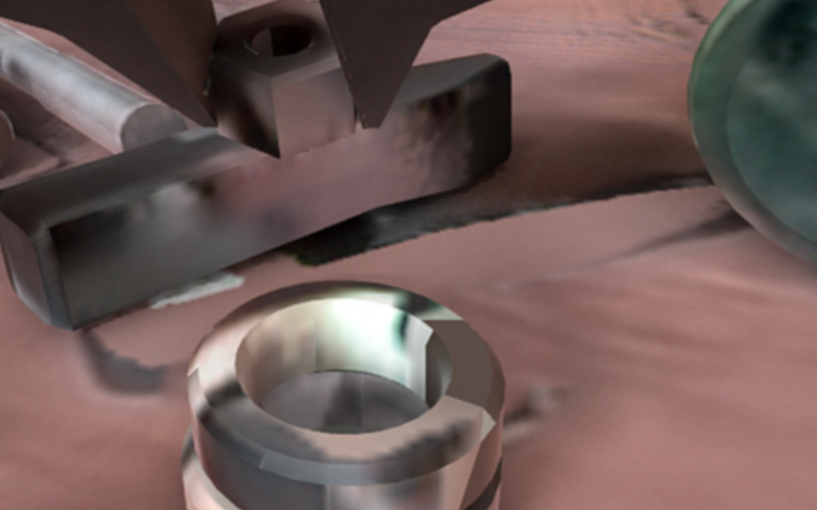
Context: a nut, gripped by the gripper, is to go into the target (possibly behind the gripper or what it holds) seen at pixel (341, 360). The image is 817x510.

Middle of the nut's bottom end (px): (290, 115)
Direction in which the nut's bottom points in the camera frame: [0.16, 0.76, 0.62]
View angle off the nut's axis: 52.1°
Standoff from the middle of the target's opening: 33.9 mm
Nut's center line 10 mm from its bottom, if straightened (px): (285, 22)
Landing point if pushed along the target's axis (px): (304, 377)
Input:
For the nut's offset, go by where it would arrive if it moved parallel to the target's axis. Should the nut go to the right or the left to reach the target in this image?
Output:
The right
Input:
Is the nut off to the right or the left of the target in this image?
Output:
The left
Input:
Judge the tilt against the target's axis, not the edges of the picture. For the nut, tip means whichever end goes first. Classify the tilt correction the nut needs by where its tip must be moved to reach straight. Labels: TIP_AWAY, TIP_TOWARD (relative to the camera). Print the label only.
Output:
TIP_TOWARD
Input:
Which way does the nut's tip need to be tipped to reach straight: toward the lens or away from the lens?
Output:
Toward the lens, by 15.1°.
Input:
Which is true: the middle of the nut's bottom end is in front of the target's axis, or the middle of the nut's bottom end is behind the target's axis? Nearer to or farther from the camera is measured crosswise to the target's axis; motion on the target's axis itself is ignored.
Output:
In front
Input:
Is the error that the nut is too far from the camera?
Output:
No
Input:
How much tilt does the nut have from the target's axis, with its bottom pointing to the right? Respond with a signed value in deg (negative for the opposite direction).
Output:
2.5
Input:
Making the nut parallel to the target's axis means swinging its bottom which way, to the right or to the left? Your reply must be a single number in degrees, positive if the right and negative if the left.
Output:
-2.5
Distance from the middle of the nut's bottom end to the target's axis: 5.5 mm
